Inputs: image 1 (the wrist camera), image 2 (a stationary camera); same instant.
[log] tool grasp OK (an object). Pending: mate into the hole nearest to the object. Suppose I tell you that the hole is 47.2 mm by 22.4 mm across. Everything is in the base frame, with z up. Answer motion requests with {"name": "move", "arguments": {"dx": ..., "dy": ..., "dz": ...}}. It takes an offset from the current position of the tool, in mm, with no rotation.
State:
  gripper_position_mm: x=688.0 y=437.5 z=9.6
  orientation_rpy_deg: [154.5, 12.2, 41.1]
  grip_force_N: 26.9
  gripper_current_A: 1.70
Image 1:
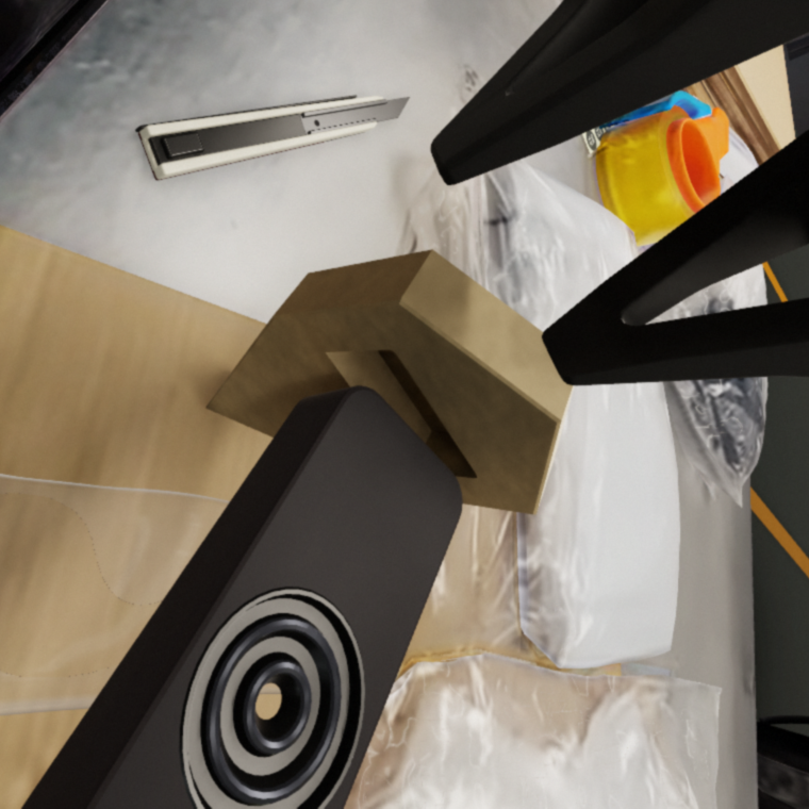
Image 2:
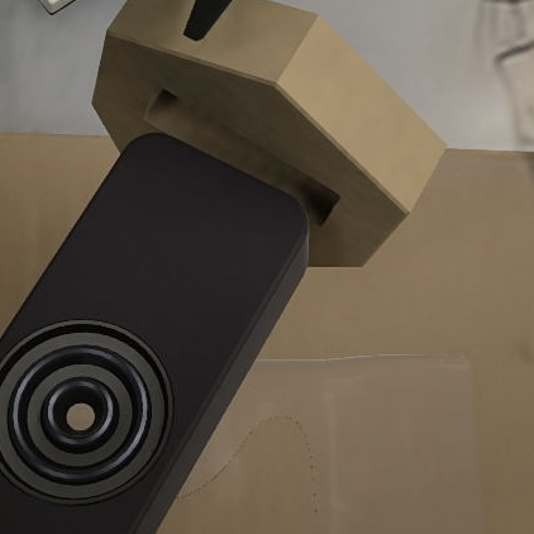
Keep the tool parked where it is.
{"name": "move", "arguments": {"dx": 0.0, "dy": 0.0, "dz": 0.0}}
